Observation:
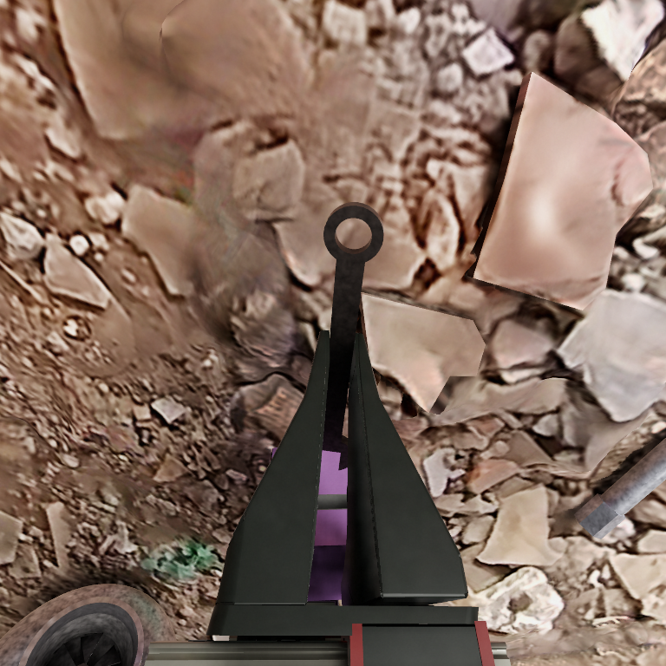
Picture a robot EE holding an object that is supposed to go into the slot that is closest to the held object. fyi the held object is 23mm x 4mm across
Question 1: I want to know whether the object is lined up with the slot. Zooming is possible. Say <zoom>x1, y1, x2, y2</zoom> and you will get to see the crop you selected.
<zoom>170, 230, 490, 550</zoom>
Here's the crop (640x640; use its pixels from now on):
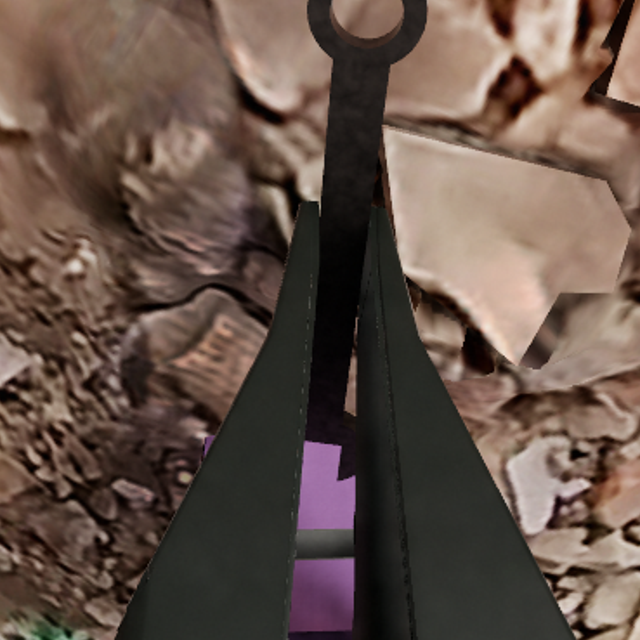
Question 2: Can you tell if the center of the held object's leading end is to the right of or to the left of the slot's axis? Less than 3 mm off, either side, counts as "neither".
neither
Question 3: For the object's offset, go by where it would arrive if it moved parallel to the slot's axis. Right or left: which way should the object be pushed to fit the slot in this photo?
It should be pushed to the left.
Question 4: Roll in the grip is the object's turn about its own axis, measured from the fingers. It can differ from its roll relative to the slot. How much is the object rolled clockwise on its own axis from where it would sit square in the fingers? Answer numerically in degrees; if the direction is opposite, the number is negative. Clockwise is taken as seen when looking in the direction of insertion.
7
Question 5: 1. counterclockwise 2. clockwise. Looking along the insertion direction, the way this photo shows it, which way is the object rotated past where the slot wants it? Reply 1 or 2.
2
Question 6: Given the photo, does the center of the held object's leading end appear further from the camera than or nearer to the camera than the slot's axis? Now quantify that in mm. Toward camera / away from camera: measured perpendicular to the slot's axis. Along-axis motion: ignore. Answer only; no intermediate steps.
0.2 mm further
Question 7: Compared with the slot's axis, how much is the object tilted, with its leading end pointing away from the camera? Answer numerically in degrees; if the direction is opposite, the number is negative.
13
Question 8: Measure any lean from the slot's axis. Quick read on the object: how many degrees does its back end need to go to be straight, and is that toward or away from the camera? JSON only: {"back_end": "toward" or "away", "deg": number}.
{"back_end": "away", "deg": 13}
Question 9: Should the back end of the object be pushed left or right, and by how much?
Left, 3°
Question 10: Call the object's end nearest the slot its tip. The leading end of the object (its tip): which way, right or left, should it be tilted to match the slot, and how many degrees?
Right, 3°
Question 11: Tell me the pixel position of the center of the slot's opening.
[305, 544]
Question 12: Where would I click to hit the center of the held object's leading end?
[316, 471]
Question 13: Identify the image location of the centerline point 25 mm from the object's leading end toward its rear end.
[324, 402]
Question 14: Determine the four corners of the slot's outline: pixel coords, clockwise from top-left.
[251, 532], [358, 529], [362, 557], [249, 559]
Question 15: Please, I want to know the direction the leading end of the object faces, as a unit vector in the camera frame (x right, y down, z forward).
[-0.07, 0.82, 0.57]
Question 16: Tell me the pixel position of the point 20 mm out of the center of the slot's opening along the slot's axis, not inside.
[306, 481]
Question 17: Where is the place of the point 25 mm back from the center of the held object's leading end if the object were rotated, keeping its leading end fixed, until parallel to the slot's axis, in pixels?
[319, 383]
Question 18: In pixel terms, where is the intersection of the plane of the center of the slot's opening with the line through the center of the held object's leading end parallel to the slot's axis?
[315, 544]
